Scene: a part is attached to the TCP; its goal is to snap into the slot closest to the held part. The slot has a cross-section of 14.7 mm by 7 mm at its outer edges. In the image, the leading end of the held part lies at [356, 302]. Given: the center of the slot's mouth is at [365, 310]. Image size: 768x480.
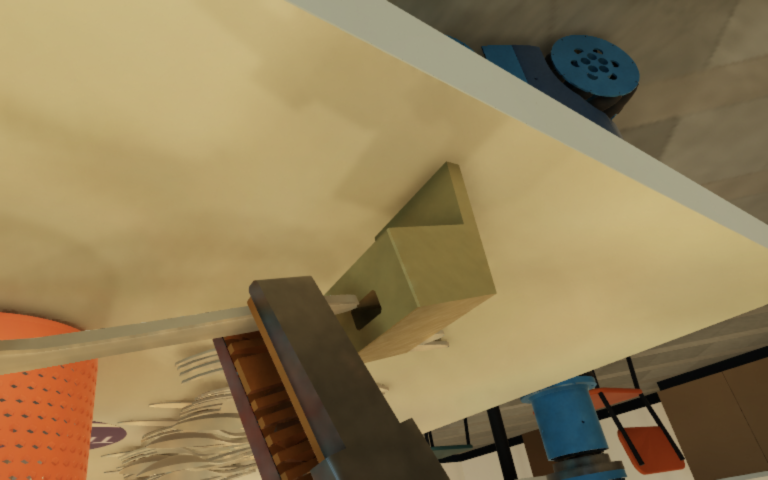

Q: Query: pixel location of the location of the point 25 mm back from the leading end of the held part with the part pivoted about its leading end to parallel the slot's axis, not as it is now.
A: [273, 314]
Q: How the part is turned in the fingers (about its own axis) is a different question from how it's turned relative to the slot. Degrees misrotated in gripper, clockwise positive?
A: +6°
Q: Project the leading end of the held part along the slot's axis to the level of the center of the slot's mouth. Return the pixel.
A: [362, 301]
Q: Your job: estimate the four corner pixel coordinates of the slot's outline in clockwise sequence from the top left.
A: [350, 310], [374, 288], [382, 311], [357, 332]
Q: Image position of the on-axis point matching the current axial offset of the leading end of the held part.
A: [359, 311]
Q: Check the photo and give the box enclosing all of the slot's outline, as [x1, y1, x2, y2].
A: [350, 288, 382, 332]
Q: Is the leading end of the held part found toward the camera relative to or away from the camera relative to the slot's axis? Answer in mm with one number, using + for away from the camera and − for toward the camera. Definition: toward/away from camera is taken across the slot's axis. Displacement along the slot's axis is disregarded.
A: +1
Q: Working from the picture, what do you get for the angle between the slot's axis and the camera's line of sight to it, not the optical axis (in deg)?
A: 56
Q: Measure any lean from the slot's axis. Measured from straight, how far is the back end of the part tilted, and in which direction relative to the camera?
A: 12°, toward the camera
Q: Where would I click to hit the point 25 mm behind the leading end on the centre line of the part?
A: [284, 313]
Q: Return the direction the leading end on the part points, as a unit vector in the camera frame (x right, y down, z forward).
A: [0.66, -0.02, 0.75]
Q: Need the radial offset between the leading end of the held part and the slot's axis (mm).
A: 3
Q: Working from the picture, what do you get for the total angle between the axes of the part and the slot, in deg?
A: 12
